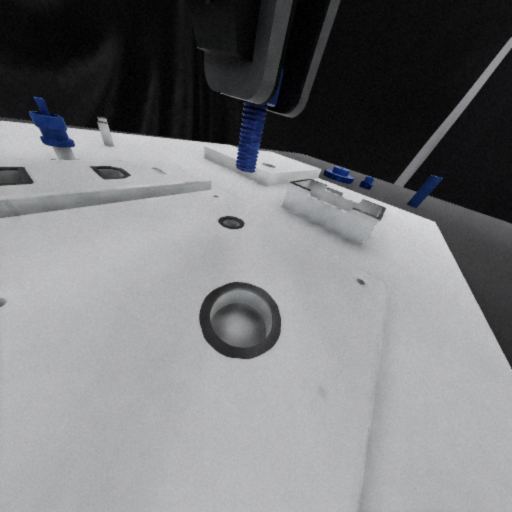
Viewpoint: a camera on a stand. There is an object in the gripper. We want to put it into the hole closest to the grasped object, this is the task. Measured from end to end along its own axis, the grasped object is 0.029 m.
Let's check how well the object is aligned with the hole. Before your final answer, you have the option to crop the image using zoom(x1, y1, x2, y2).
zoom(120, 50, 340, 270)
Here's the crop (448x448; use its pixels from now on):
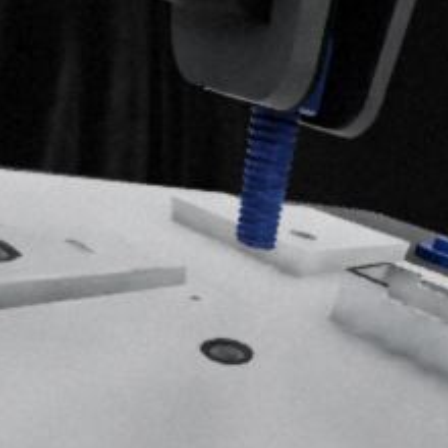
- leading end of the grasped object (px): [255, 242]
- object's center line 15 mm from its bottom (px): [271, 146]
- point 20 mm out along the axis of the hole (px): [238, 265]
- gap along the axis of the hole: 25 mm
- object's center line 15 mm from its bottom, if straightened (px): [269, 146]
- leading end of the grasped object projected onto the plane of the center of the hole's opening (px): [238, 352]
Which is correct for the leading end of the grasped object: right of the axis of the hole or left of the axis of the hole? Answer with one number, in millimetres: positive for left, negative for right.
-3
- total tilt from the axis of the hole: 1°
